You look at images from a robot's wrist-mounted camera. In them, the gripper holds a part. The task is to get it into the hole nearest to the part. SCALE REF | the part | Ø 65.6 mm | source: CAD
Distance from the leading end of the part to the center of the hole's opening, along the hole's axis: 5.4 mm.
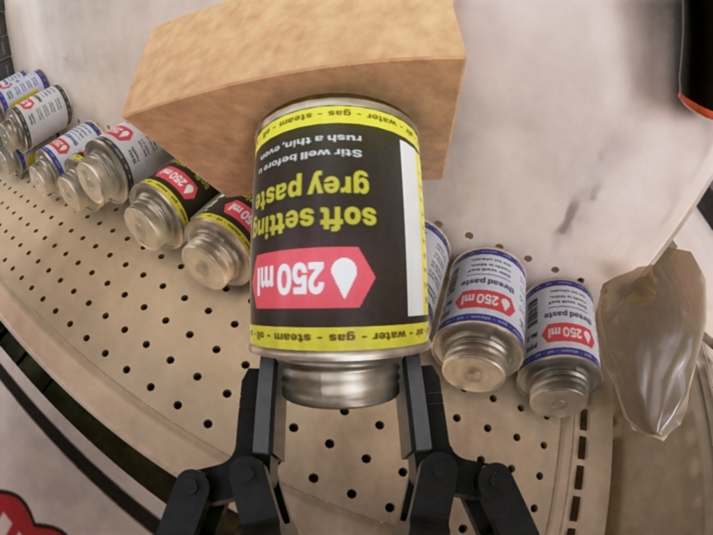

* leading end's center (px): (337, 142)
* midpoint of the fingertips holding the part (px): (340, 374)
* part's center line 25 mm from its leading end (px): (337, 201)
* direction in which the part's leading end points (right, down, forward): [-0.02, -0.99, 0.12]
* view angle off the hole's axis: 60 deg
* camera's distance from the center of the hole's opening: 15.5 cm
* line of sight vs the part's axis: 63 deg
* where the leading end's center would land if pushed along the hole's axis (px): (337, 131)

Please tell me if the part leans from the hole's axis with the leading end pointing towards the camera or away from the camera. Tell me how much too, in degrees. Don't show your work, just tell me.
3 deg towards

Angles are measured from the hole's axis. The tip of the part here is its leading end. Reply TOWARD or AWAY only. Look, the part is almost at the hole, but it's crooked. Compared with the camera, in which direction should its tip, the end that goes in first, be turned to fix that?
AWAY

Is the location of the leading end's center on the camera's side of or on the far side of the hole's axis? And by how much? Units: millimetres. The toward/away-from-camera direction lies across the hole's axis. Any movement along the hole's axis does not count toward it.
9.0 mm to the camera's side

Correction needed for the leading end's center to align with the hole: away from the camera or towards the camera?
away
